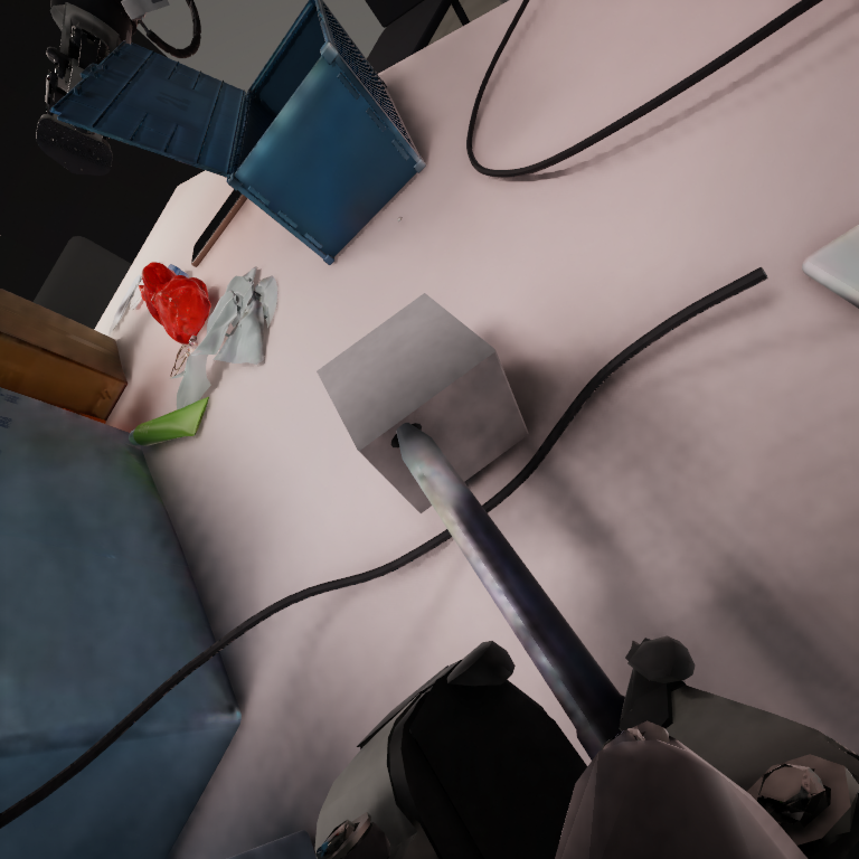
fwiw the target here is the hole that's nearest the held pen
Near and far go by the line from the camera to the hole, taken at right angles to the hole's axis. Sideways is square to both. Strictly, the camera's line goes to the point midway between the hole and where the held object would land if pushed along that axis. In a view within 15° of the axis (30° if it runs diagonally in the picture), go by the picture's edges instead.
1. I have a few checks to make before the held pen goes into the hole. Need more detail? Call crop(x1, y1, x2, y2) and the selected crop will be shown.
crop(340, 370, 500, 530)
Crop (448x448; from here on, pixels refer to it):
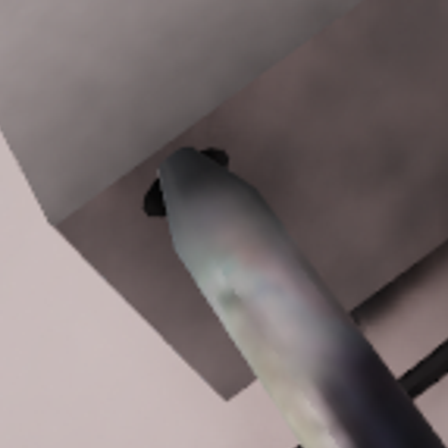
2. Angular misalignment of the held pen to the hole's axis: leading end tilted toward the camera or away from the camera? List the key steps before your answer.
If it were straight, the held pen would be seen about 44° from end-on
It's seen about 52° from end-on
Its back end leans 52 - 44 = 8° away from the camera, so its leading end points toward the camera
Final answer: toward
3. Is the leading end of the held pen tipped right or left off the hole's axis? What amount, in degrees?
0°
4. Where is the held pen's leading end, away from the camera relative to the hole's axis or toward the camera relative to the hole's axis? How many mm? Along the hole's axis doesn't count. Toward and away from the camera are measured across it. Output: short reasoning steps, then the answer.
Leading end at [175, 160], hole at [186, 183]
Gap along the axis ≈ 2.5 mm
Pushed straight in, it lands at [166, 147]
Its miss has a component of 40.4 px toward the camera
Scale that way ≈ 6.26 px/mm
Offset = 40.4 / 6.26 = 6.5 mm
Final answer: toward, 6.5 mm
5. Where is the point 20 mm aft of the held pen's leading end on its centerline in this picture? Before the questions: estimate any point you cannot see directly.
[264, 288]
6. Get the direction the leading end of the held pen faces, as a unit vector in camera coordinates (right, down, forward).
[-0.49, -0.65, 0.58]
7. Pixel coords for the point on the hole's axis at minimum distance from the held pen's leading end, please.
[194, 195]
